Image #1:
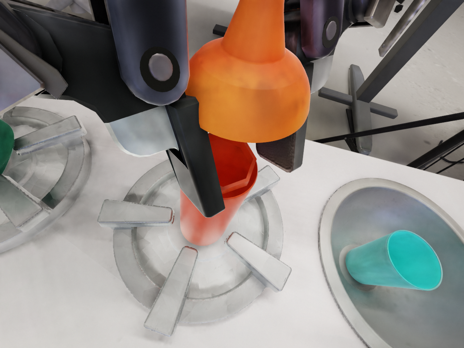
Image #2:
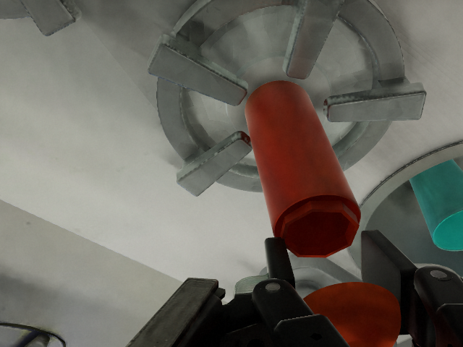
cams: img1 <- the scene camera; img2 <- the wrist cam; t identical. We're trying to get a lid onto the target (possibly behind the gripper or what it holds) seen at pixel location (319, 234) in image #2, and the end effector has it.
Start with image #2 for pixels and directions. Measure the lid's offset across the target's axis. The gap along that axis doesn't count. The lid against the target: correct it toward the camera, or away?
toward the camera
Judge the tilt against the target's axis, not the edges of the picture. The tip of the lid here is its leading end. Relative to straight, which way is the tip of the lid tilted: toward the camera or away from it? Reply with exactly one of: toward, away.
away
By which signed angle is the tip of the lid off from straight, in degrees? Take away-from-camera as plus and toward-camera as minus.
+7°
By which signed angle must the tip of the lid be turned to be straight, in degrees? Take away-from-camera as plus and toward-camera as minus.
-7°
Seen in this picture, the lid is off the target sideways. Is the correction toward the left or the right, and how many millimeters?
Toward the left, 1.1 mm
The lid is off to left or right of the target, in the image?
Right
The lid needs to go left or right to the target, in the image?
Left
